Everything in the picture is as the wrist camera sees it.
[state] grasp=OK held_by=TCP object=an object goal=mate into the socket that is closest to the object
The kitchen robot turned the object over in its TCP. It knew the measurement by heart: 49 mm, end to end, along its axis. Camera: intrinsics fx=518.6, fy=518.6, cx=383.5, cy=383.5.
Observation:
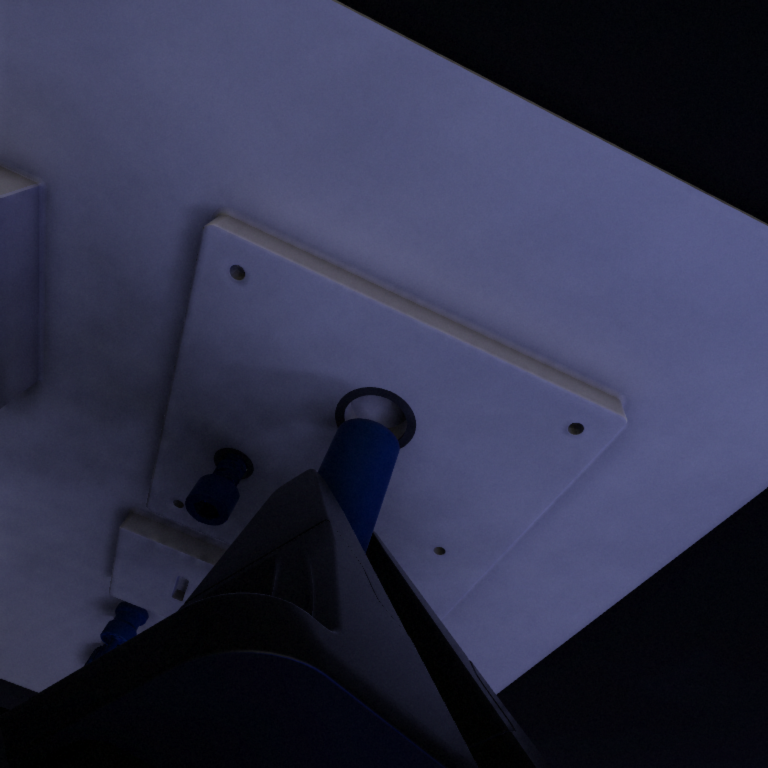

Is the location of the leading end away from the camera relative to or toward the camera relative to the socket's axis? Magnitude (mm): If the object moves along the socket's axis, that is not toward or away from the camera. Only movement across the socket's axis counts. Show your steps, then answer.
Leading end at (368, 440), socket at (375, 421)
Gap along the axis ≈ 11.8 mm
Pushed straight in, it lands at (377, 412)
Its miss has a component of 9.4 px toward the camera
Scale that way ≈ 2.93 px/mm
Offset = 9.4 / 2.93 = 3.2 mm
Final answer: Toward, 3.2 mm

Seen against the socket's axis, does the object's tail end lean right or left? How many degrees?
Left, 4°

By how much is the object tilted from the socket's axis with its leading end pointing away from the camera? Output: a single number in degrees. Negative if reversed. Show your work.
If it were straight, the object would be seen about 42° from end-on
It's seen about 50° from end-on
Its tail end leans 50 - 42 = 8° away from the camera, so its leading end points toward the camera
Final answer: -8
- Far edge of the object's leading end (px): (362, 460)
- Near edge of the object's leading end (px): (374, 419)
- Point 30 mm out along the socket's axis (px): (349, 504)
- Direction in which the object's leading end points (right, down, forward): [0.26, -0.64, 0.72]
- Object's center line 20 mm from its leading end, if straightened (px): (350, 500)
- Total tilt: 9°
